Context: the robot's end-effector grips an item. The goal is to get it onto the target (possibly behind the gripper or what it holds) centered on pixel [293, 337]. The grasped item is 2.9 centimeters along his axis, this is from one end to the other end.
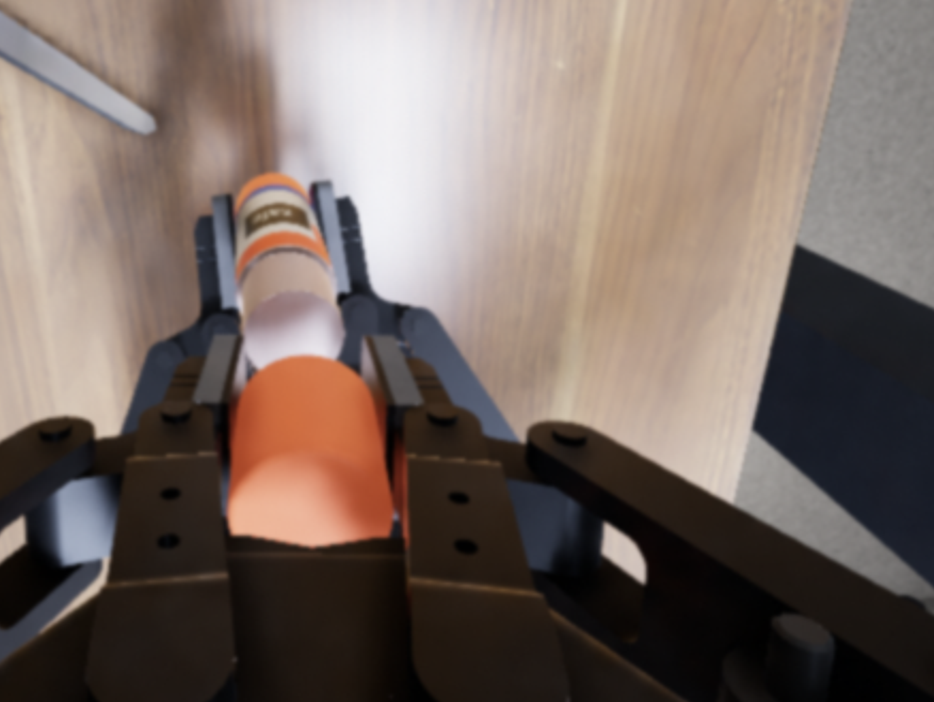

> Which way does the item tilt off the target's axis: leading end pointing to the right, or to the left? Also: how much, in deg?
4° right
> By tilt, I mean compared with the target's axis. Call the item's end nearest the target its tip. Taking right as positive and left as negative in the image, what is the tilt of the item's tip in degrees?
4°
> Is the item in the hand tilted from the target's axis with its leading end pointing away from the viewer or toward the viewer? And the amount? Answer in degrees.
1° away
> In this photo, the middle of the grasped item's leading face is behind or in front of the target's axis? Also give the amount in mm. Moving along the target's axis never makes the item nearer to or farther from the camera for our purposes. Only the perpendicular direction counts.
2.2 mm behind
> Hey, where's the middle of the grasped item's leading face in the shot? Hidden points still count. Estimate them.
[305, 415]
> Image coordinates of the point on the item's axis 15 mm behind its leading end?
[307, 464]
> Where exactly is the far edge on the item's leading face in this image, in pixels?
[314, 471]
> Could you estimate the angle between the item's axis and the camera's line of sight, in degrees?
34
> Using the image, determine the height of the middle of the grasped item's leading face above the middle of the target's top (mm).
27.8
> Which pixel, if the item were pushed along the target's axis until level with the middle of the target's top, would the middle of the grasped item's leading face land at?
[294, 345]
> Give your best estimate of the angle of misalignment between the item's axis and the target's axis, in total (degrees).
4
